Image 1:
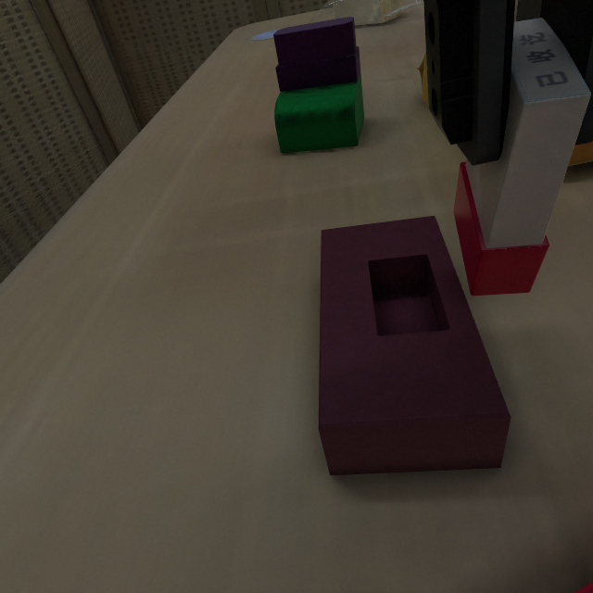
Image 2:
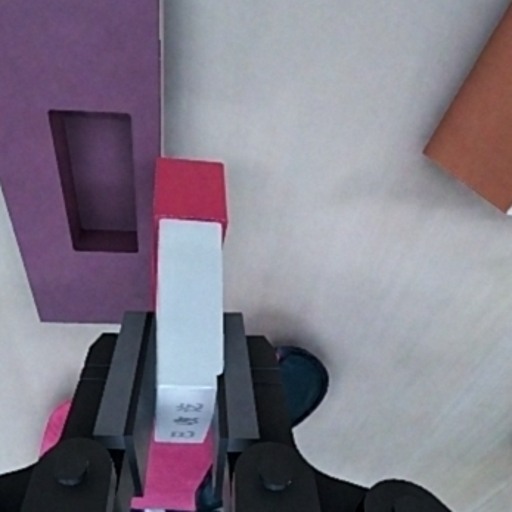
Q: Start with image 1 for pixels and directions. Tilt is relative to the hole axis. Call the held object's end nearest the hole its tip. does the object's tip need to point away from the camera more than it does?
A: no
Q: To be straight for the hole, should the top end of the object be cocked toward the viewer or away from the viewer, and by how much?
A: Away from the viewer, 15°
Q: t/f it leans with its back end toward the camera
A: true
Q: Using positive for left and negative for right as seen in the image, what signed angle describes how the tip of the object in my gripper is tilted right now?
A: 3°
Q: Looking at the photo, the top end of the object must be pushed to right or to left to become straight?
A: left
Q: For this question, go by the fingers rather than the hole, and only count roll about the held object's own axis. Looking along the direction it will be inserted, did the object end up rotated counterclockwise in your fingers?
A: No
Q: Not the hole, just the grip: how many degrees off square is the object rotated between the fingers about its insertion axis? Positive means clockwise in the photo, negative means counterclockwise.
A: 6°
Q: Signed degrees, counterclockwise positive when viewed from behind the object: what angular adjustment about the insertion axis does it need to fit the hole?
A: +3
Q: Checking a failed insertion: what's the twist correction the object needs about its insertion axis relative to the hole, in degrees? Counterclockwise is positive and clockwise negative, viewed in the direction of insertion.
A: 3°
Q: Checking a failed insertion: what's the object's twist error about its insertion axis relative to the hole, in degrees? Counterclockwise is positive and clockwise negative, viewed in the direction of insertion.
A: -3°
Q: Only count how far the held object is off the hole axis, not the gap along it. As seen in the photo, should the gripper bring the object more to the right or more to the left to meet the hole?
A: It should bring it more to the left.
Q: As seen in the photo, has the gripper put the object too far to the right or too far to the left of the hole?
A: It has put it too far to the right.
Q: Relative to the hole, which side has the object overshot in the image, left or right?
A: Right
